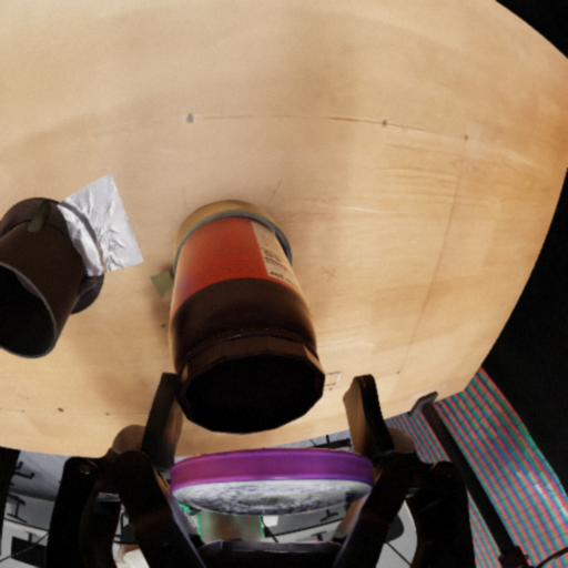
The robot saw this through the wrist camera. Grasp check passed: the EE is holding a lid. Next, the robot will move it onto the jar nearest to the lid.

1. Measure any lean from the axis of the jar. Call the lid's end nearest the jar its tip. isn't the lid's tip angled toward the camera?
yes
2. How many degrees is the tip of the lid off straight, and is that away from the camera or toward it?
2°, toward the camera
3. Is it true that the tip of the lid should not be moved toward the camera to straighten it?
Yes
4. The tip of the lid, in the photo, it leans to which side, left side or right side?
right
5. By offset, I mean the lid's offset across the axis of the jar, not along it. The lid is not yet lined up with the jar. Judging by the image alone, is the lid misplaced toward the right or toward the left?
Toward the right
